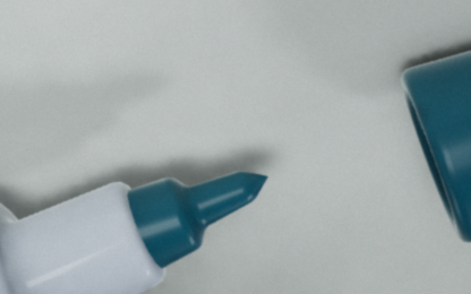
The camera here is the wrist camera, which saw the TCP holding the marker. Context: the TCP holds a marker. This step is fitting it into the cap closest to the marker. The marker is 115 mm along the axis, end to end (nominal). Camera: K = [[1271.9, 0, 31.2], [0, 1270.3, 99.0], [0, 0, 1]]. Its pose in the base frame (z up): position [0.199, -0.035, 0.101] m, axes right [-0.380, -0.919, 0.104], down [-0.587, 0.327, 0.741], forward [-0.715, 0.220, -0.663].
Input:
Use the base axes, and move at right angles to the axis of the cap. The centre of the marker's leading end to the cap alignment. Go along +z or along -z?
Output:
+z
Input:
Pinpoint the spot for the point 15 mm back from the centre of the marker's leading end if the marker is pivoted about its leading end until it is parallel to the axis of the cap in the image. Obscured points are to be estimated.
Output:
(110, 227)
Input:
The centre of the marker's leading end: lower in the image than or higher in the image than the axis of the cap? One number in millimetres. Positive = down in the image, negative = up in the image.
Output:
-2.8
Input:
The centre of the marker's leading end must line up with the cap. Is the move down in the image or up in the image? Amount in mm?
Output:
2.8 mm down
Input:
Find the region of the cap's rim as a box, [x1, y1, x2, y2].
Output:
[406, 95, 452, 220]
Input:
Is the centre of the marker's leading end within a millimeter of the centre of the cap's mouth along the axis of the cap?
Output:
No
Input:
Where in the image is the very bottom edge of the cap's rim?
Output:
(452, 221)
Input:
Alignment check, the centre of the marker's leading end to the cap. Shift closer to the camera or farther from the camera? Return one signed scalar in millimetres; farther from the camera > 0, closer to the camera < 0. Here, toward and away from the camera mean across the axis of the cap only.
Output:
+2.1
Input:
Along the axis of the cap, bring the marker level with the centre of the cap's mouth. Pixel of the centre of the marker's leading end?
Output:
(419, 127)
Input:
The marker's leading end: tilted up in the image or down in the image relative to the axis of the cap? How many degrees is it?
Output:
5° up
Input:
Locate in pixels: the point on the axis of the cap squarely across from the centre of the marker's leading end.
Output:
(280, 205)
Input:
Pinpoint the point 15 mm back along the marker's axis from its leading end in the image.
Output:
(116, 241)
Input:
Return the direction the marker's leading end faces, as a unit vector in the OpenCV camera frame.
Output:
[0.89, -0.41, -0.21]
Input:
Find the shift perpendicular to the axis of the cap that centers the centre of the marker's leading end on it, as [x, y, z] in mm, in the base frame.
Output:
[-3.3, 0.0, 1.1]
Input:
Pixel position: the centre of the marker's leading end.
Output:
(268, 176)
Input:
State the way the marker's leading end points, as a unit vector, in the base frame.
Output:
[0.05, -1.00, -0.07]
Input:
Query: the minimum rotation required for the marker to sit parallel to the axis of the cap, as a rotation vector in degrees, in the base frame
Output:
[-4, 0, -3]
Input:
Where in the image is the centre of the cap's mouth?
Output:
(429, 157)
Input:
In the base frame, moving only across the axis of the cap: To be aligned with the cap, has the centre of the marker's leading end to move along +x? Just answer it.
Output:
No
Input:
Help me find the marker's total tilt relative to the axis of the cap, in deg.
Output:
5
